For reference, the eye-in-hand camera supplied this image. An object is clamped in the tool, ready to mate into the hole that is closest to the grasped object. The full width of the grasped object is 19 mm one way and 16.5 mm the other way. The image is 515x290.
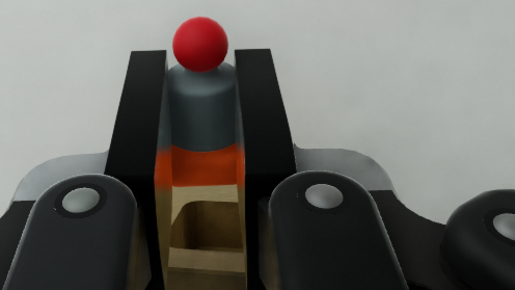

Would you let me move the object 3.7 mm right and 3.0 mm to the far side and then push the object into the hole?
Not yet. Tilt the object's rear end 19 degrees to the far side, pivoting on its leading end. Turn it 12 degrees clockwise, as seen from its rear end. Then make that move, and push it straight in.

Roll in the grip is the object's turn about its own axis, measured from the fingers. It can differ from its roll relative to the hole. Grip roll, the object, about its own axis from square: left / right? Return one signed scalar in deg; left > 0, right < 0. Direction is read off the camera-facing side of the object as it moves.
-1

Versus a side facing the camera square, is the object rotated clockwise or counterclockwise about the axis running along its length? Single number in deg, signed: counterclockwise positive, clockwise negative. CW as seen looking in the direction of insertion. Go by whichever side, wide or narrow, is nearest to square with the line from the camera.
0
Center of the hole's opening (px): [224, 223]
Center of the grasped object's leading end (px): [204, 162]
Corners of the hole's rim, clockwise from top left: [186, 199], [279, 204], [271, 254], [158, 247]
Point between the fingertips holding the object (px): [202, 102]
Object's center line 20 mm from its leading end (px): [200, 75]
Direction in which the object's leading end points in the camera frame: [0.04, 0.83, 0.55]
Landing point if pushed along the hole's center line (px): [206, 230]
